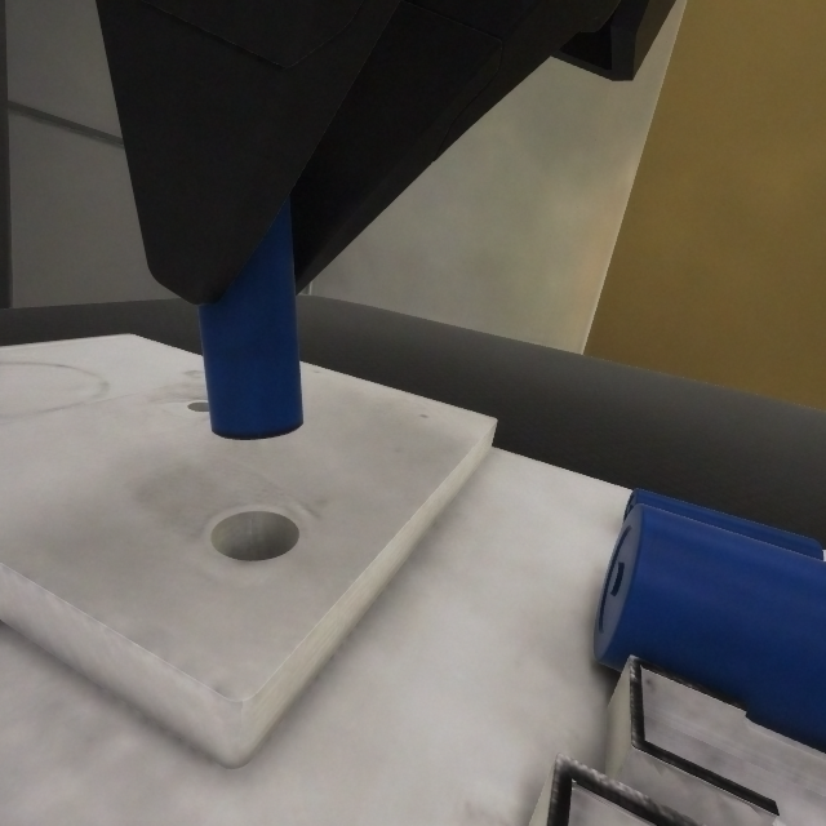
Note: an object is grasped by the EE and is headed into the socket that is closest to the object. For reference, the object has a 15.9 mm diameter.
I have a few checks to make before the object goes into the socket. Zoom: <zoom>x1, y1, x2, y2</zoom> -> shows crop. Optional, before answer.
<zoom>40, 220, 520, 700</zoom>
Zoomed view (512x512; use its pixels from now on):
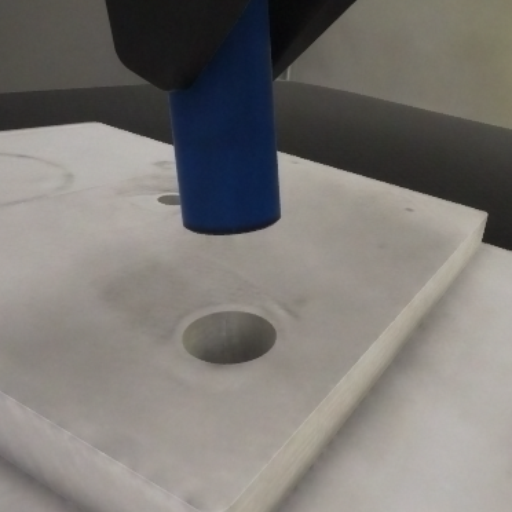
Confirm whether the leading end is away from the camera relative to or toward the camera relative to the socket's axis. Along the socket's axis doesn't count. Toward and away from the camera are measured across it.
toward
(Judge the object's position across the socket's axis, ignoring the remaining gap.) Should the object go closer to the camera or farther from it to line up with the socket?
Farther
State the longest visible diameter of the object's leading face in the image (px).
98
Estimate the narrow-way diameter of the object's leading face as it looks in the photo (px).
26
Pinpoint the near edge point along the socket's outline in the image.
(228,363)
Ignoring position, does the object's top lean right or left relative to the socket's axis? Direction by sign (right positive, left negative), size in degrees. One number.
-8
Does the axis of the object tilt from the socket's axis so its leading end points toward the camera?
yes
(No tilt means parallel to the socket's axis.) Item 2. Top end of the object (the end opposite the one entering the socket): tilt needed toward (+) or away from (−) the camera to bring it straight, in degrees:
7°
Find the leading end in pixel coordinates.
(233,221)
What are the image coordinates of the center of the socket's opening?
(230,334)
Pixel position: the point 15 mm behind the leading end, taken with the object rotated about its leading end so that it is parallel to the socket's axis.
(239,135)
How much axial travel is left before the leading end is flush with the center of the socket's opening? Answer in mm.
25 mm
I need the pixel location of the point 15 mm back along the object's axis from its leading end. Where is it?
(225,133)
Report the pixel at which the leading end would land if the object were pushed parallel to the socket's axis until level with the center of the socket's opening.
(225,346)
